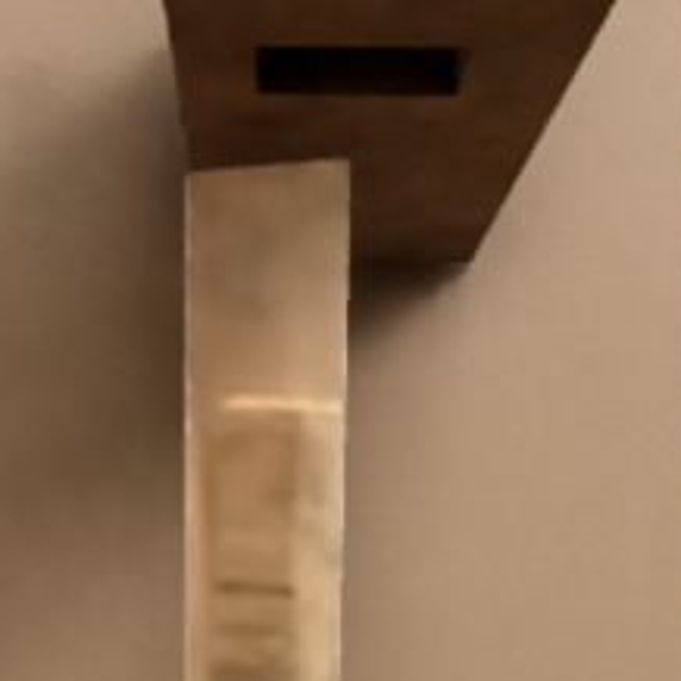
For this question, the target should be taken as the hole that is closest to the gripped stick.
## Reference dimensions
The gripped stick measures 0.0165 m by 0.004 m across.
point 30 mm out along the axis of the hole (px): (363, 356)
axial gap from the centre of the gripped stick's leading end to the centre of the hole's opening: 9.4 mm
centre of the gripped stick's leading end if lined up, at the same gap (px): (361, 157)
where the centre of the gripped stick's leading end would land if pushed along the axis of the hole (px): (271, 79)
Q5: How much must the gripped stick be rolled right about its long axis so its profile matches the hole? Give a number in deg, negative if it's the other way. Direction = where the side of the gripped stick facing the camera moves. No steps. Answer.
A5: 0
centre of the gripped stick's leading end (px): (270, 163)
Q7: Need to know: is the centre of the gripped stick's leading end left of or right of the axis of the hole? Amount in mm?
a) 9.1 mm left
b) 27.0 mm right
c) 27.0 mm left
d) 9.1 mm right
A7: a
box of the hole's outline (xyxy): [254, 45, 474, 96]
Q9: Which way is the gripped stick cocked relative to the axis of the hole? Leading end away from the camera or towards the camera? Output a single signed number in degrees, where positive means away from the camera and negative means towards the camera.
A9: -6
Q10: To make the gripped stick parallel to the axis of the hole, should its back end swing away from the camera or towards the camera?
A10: towards
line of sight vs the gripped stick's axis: 70°
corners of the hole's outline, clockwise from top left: (254, 45), (474, 47), (457, 96), (255, 94)
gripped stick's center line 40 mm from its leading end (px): (272, 561)
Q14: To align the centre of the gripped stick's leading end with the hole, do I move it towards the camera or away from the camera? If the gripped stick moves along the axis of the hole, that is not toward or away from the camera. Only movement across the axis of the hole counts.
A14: towards
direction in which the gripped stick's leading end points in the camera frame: [-0.01, -1.00, 0.10]
